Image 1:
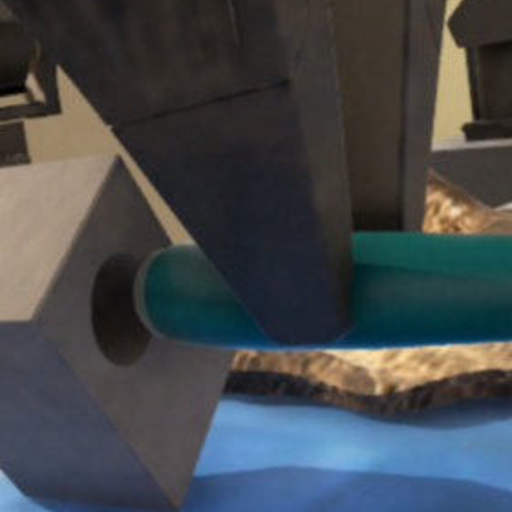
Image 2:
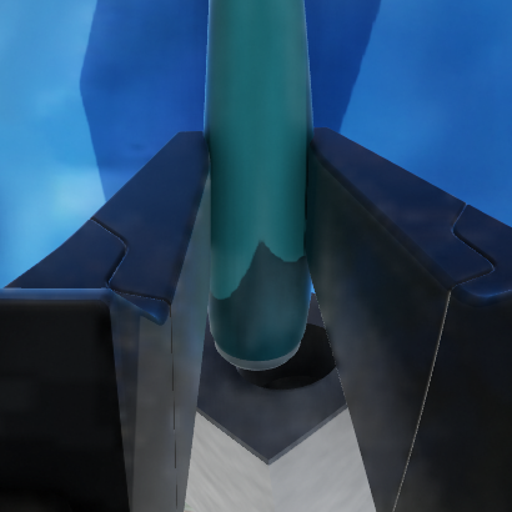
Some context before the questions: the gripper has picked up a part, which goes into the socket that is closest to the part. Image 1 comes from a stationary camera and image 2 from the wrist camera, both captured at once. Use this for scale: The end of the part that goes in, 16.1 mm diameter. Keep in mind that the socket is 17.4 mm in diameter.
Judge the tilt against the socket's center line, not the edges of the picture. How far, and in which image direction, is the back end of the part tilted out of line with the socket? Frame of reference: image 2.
7.1° to the right

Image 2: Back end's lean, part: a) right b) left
a

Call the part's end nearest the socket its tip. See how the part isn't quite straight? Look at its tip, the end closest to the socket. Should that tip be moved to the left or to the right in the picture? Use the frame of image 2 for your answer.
Right

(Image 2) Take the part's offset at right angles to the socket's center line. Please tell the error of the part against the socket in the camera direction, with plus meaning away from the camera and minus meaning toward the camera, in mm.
-1.4 mm

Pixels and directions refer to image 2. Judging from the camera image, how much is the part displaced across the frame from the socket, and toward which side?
4.8 mm toward the left
